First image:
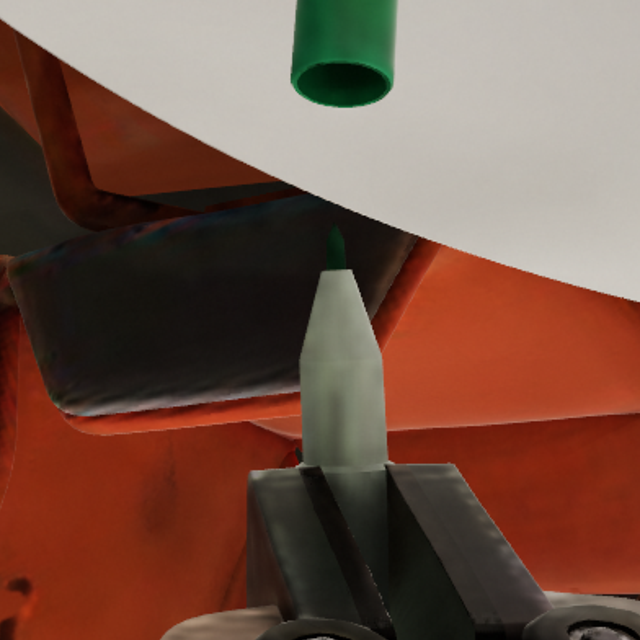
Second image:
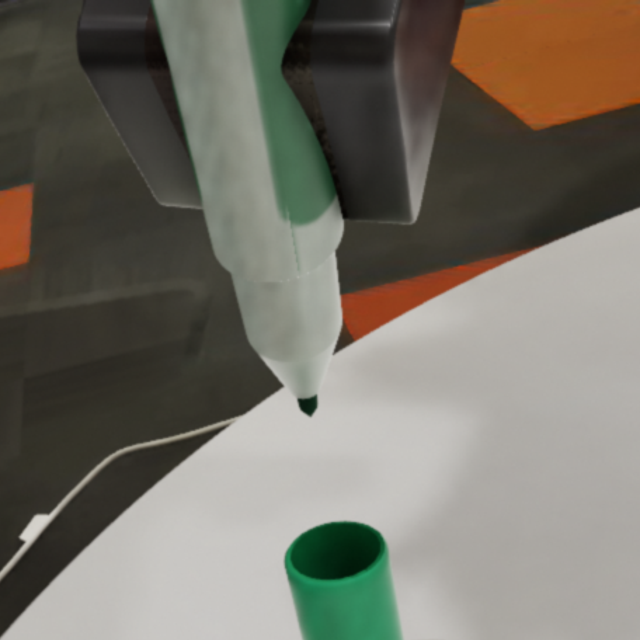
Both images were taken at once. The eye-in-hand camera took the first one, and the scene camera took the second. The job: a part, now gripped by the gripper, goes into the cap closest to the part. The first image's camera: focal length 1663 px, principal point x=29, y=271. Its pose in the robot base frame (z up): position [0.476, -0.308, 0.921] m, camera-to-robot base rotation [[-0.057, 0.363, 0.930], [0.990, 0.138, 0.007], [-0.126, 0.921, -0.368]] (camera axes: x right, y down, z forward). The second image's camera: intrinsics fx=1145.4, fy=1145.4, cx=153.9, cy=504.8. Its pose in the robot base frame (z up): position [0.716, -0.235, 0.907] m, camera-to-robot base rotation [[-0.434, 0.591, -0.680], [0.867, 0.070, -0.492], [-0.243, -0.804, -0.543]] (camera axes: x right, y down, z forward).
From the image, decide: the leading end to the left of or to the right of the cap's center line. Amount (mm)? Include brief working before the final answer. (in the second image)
Leading end at x=310, y=417, cap at x=335, y=551
Gap along the axis ≈ 16.0 mm
Pushed straight in, it lands at x=336, y=548
Its miss has a component of 2.3 px to the right
Scale that way ≈ 9.77 px/mm
Offset = 2.3 / 9.77 = 0.2 mm
Answer: 0.2 mm right

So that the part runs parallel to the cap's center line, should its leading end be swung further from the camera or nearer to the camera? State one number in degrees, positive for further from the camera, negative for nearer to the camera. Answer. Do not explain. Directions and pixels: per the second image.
-24

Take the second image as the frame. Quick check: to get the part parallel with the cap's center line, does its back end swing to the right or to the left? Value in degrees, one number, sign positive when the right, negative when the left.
-1

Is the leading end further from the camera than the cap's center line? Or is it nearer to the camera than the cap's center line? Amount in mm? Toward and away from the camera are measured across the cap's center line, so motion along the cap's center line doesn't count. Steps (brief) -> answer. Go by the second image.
The second image: leading end at x=310, y=417, cap at x=335, y=551
The first image: leading end at x=334, y=221, cap at x=341, y=84
Let g be the gap along the axis, d the offset away from the second image's camera, and s the offset to the right in the second image
s ≈ 0.2 mm
In the second image it looks 13.0 mm out along the axis: 0.8 g + 0.61 d = 13.0
In the first image it looks 13.8 mm out along the axis: 0.88 g - 0.47 d - 0.12 s = 13.8
Solving: g = 15.9 mm, d = 0.4 mm
Answer: 0.4 mm further

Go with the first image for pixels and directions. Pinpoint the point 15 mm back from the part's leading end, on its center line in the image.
x=341, y=368

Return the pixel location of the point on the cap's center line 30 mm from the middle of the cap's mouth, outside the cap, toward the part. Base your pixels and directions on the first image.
x=324, y=351

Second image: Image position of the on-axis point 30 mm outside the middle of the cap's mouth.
x=282, y=287

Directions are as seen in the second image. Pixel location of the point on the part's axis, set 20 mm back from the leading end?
x=285, y=276

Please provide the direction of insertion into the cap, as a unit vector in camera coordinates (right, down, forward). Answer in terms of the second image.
[0.24, 0.80, 0.54]

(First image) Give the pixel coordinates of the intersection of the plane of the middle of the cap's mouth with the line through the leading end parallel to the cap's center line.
x=343, y=82
